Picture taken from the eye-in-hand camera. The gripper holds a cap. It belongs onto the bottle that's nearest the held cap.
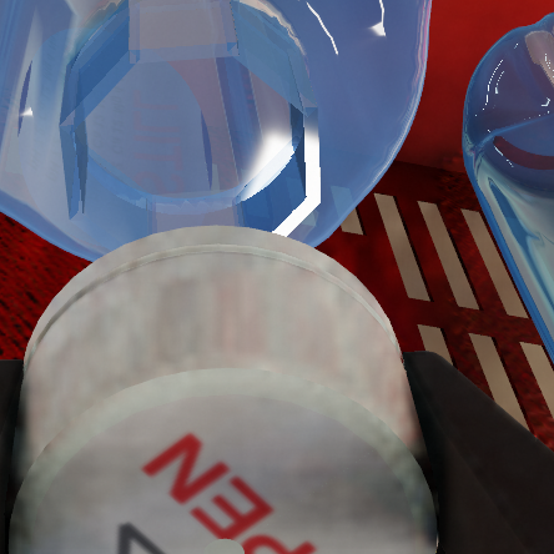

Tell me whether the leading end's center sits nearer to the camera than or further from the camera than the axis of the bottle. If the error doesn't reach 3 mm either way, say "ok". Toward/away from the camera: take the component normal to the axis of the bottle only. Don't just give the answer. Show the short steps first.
Leading end at (212, 391), bottle at (191, 164)
Gap along the axis ≈ 23.7 mm
Pushed straight on, it lands at (199, 250)
Its miss has a component of 86.1 px further from the camera
Scale that way ≈ 8.97 px/mm
Offset = 86.1 / 8.97 = 9.6 mm
So: further
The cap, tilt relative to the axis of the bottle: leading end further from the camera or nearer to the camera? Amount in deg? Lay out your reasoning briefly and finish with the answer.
Leading end at (212, 391)
10 mm back along its center line: (217, 468)
If it were straight, that would be at (219, 468)
The difference has a component of 0.3 px nearer to the camera
At about 10.51 px/mm, that's 0.3 / 10.51 = 0.0 mm
Its rear end leans asin(0.0 / 10) = 0° that way
So: 0°
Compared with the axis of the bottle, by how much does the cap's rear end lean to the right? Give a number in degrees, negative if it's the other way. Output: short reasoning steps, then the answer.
Leading end at (212, 391)
10 mm back along its center line: (217, 468)
If it were straight, that would be at (219, 468)
The difference has a component of 1.4 px to the left
At about 12.92 px/mm, that's 1.4 / 12.92 = 0.1 mm
Its rear end leans asin(0.1 / 10) = 1° that way, so its leading end points to the right
So: -1
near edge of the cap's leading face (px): (197, 222)
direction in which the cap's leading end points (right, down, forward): [-0.02, -0.38, 0.92]
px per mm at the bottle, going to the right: 10.3
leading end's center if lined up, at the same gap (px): (203, 293)
